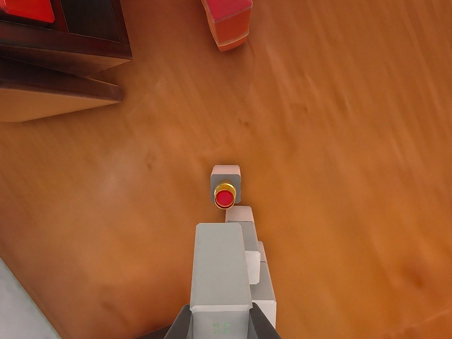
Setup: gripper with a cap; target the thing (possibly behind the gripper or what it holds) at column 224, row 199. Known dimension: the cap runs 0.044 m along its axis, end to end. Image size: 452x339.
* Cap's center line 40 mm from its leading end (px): (220, 317)
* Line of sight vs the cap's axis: 42.9°
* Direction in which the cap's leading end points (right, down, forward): [-0.04, -0.48, 0.88]
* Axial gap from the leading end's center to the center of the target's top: 40 mm
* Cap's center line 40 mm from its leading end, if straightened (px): (212, 292)
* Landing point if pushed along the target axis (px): (221, 210)

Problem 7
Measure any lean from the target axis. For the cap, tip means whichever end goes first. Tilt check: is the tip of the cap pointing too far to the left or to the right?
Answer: left

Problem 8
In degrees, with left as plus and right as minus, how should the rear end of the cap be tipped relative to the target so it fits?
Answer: +5.4°

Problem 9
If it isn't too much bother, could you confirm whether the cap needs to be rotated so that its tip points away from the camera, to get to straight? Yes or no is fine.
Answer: Yes

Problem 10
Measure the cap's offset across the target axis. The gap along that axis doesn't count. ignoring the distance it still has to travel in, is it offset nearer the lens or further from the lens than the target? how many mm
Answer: further from the lens, 8 mm
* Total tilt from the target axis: 17.1°
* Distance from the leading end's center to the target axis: 8 mm
